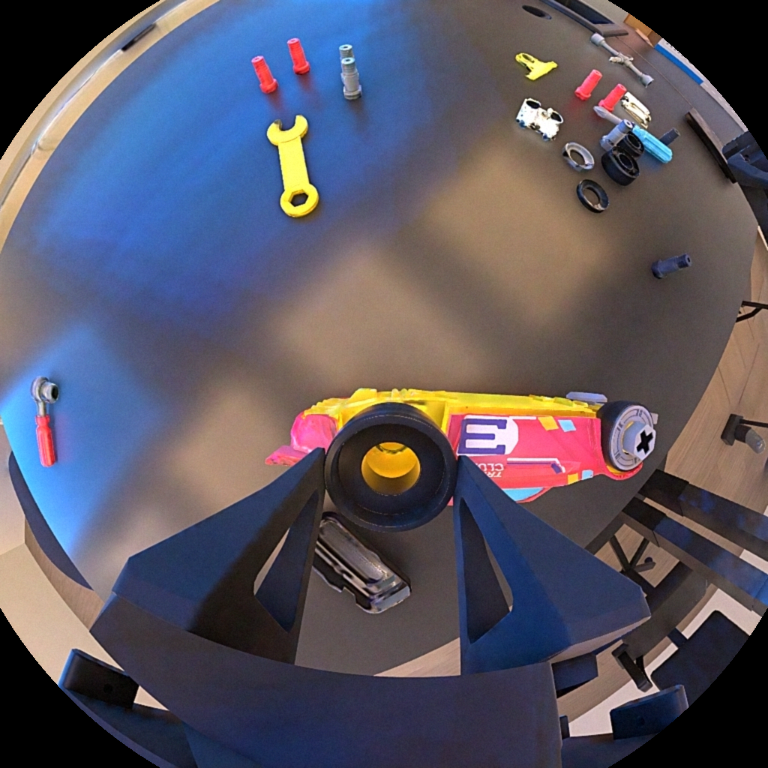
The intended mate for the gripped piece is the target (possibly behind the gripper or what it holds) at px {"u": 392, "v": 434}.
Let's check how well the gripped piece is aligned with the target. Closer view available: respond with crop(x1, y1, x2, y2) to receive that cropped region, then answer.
crop(300, 340, 480, 520)
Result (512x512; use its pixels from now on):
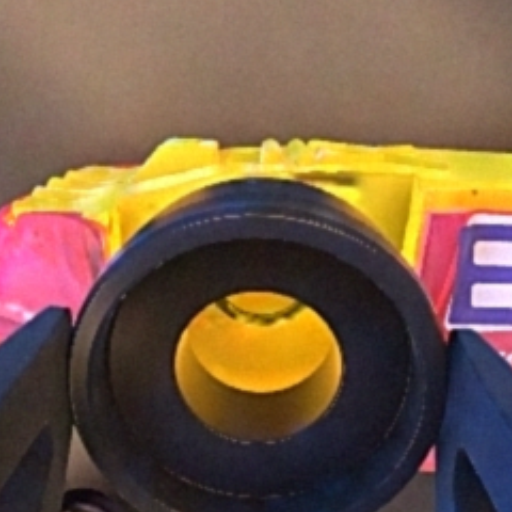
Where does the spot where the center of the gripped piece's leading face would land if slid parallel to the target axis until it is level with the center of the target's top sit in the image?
(259, 296)
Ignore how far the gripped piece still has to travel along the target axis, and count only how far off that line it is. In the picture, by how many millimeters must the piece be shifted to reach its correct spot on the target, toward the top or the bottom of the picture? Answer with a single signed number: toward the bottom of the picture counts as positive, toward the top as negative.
-5 mm
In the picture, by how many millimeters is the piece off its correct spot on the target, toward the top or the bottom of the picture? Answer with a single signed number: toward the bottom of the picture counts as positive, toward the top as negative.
+5 mm
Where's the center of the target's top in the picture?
(262, 268)
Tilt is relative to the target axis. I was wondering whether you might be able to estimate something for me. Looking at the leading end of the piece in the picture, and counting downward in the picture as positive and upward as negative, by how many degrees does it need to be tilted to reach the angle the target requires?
+6°
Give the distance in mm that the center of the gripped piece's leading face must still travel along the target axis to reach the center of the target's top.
Unclear from nearly end-on: probably 8 to 23 mm. A side view would settle it.
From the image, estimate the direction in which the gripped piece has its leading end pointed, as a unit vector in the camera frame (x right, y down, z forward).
[0.05, -0.16, 0.99]
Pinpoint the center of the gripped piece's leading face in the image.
(260, 325)
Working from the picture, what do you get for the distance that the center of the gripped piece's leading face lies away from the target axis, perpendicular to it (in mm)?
5 mm
